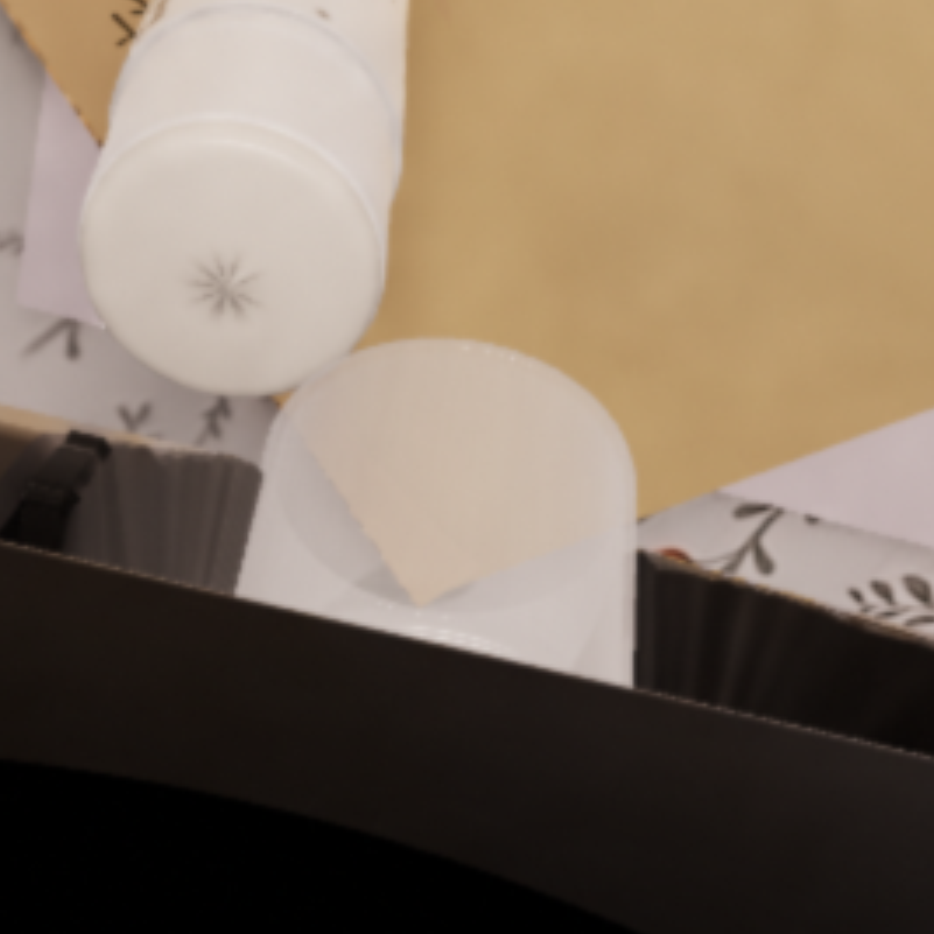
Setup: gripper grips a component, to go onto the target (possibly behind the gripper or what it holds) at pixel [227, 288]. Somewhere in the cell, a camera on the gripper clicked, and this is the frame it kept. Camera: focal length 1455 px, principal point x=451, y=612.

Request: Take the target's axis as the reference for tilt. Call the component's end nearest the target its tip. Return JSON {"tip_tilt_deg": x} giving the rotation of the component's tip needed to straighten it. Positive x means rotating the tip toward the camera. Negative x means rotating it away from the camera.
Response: {"tip_tilt_deg": -5}
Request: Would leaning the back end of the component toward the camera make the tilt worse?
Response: No
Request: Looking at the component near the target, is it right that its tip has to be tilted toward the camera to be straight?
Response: No
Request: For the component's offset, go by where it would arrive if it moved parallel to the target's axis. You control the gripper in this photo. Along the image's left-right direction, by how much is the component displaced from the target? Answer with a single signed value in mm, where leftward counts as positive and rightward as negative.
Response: -17 mm
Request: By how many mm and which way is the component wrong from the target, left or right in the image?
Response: 17 mm right
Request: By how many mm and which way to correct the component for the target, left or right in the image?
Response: 17 mm left
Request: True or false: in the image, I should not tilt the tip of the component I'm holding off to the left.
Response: False
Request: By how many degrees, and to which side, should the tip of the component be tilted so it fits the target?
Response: 4° to the left
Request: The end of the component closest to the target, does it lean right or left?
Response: It leans right.
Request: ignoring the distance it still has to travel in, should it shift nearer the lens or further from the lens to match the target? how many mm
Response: nearer the lens, 5 mm
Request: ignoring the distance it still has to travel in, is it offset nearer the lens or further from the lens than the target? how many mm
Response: further from the lens, 5 mm
